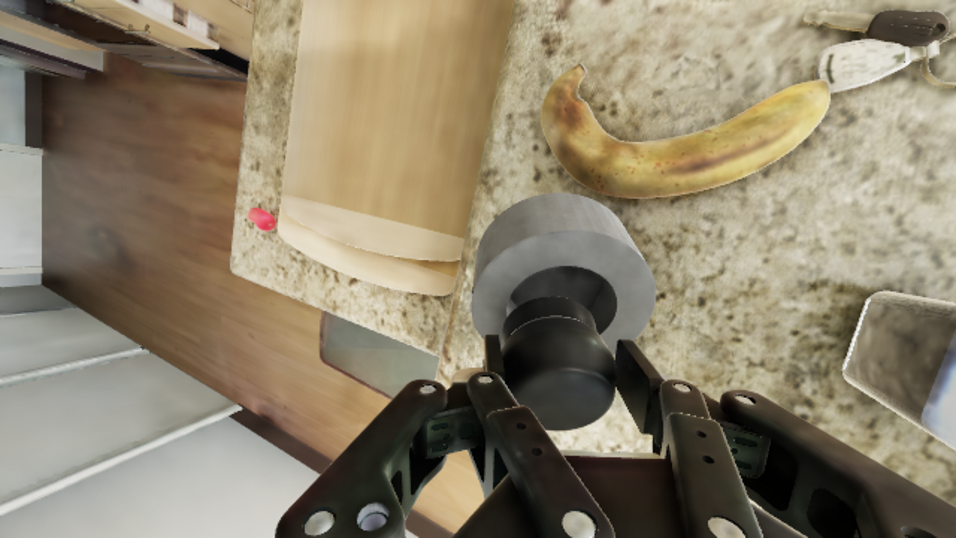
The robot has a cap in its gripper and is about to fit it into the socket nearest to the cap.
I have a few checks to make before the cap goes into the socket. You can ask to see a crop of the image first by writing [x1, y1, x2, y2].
[420, 210, 640, 430]
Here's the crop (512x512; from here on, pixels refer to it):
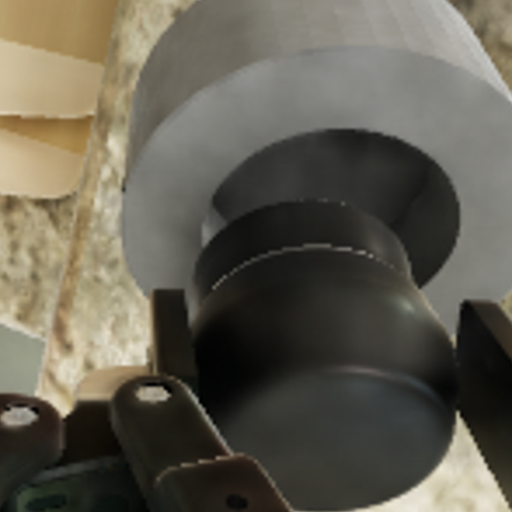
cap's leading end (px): (299, 283)
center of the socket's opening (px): (329, 233)
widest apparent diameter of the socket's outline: 258 px
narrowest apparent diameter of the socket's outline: 190 px
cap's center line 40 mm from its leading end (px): (327, 437)
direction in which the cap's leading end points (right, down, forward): [0.04, -0.55, 0.84]
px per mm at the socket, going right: 4.5
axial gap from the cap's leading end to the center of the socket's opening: 9 mm
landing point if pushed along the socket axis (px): (295, 256)
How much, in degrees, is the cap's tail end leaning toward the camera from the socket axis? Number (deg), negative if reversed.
1
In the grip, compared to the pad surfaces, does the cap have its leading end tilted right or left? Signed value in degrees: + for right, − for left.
0
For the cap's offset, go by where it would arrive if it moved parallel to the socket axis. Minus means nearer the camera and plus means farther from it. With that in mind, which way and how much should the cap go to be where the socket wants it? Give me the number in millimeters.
-5 mm
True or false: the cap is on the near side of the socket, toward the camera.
False
